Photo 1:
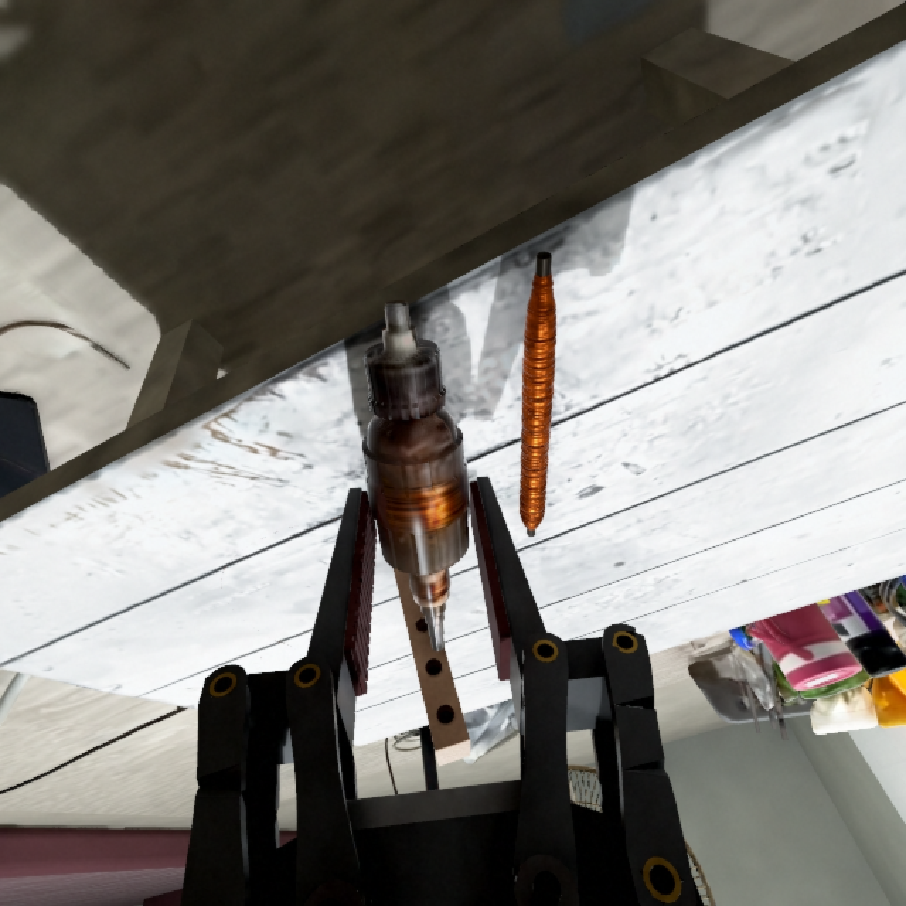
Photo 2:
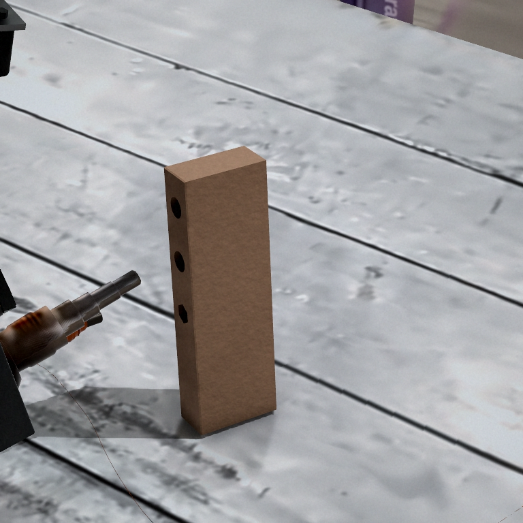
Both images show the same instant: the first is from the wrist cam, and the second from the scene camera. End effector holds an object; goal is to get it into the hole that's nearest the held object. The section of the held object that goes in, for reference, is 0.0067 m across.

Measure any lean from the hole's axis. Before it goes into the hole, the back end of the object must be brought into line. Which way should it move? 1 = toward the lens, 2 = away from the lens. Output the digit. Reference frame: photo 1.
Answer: 1
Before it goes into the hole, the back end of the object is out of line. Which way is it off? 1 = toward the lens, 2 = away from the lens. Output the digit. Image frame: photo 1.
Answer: 2
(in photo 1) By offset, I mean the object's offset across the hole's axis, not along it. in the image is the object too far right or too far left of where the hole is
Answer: too far right
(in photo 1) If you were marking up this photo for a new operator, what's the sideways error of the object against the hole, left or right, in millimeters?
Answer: Right, 3 mm
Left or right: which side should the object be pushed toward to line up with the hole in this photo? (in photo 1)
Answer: left
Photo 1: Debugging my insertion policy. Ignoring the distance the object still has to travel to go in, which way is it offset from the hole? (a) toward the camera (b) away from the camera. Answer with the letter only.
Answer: b
